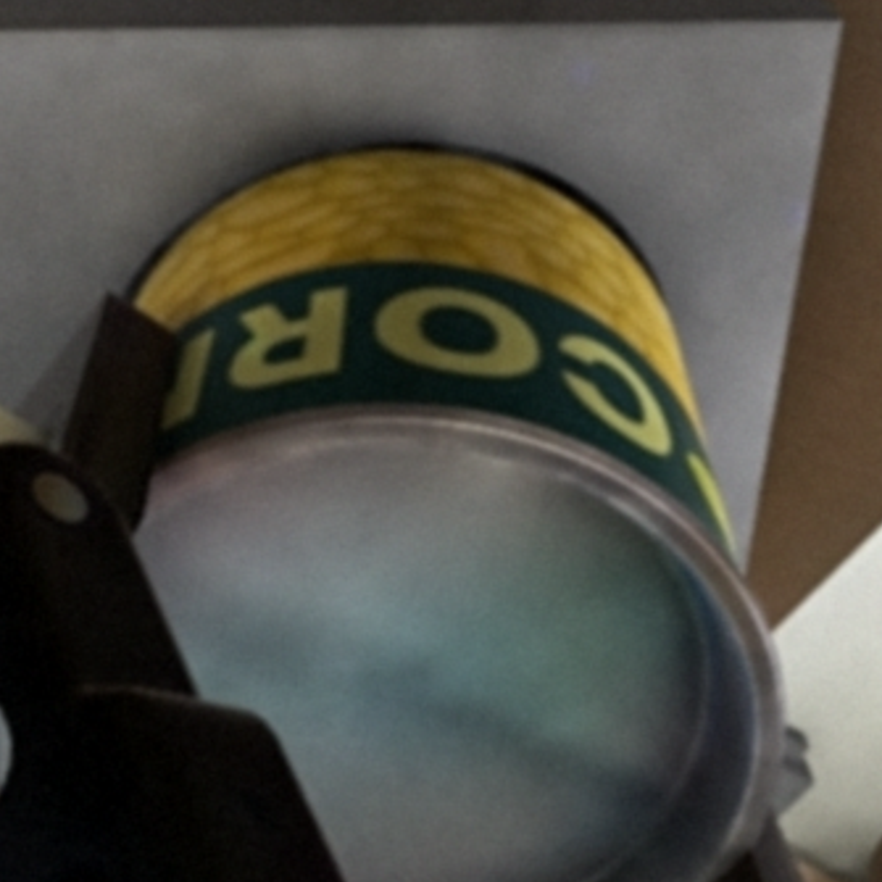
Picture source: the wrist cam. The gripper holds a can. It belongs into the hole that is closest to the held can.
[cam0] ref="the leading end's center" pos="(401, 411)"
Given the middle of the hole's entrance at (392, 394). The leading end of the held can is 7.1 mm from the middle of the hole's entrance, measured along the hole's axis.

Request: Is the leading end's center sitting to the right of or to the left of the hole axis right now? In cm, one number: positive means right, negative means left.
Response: 0.07
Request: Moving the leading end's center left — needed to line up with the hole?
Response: yes
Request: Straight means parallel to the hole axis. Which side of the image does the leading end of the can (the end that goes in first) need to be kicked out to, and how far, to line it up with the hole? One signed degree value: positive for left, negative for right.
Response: 6°
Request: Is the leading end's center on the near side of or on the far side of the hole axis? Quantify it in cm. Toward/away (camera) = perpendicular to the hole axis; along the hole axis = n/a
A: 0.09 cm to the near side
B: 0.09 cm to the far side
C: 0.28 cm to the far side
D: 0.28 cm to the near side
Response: D
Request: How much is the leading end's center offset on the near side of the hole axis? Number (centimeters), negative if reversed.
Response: 0.28
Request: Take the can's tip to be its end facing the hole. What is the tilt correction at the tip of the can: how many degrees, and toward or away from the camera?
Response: 8° toward the camera
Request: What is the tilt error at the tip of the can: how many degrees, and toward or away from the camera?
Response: 8° away from the camera
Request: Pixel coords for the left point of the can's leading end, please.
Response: (121, 448)
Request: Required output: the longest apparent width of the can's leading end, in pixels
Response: 567 px
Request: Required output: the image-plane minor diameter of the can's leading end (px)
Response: 489 px
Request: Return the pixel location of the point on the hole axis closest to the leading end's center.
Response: (398, 432)
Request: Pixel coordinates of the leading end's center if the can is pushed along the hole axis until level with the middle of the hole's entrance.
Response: (394, 374)
